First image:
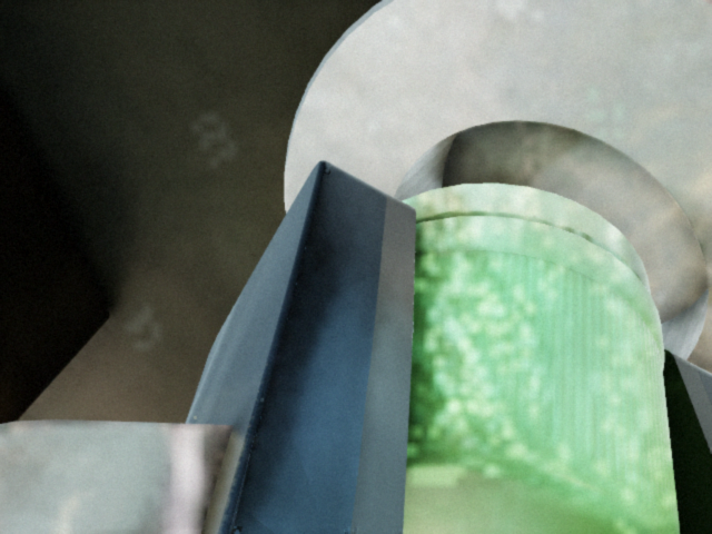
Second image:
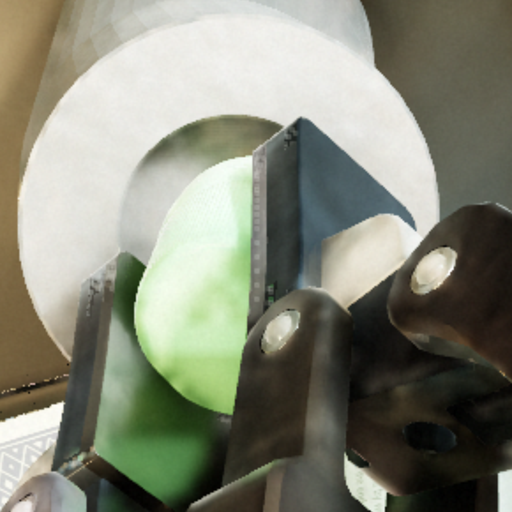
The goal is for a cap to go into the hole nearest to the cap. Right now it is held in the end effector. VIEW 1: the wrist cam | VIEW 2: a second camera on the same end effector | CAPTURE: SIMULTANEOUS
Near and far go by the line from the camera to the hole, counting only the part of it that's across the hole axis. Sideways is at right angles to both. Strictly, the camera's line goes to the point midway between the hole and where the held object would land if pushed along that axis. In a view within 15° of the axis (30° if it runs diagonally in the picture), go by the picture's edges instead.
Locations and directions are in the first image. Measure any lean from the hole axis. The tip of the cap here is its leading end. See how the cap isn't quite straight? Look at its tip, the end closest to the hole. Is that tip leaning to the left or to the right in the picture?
Left
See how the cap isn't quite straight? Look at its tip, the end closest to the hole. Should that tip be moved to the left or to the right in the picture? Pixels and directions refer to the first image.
Right
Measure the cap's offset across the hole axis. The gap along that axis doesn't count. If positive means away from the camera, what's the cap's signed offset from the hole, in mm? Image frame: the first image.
-2.6 mm
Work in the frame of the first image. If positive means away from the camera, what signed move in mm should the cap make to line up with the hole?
+2.6 mm
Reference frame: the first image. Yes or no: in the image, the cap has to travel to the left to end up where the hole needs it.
No
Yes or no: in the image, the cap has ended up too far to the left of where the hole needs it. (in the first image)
Yes
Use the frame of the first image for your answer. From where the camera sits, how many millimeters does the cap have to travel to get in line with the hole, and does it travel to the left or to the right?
1.8 mm, to the right
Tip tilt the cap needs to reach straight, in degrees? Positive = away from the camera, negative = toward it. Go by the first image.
+4°
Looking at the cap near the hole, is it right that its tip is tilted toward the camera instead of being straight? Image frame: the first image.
Yes
